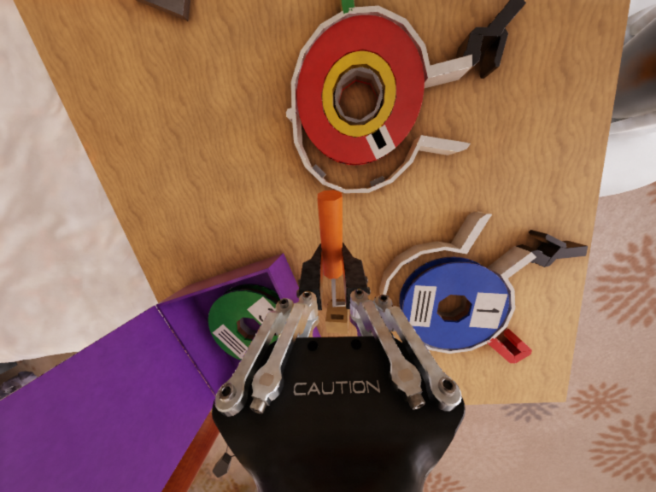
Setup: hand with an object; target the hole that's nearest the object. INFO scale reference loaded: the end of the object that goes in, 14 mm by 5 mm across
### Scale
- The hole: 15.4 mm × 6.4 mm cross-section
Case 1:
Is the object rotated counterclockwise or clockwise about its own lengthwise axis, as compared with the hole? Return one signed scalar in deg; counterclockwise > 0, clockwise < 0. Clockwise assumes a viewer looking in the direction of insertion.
8

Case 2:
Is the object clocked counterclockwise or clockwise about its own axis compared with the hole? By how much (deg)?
Counterclockwise, 8°

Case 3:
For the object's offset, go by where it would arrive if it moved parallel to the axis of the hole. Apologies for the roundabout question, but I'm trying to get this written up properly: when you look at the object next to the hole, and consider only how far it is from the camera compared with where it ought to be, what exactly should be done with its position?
Move it farther from the camera
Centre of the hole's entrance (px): (337, 316)
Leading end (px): (338, 304)
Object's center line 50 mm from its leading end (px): (338, 271)
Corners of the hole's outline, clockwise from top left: (330, 314), (343, 314), (343, 319), (330, 318)
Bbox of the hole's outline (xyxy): [330, 314, 343, 319]
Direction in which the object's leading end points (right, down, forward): [0.05, 0.79, 0.62]
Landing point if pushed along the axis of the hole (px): (339, 319)
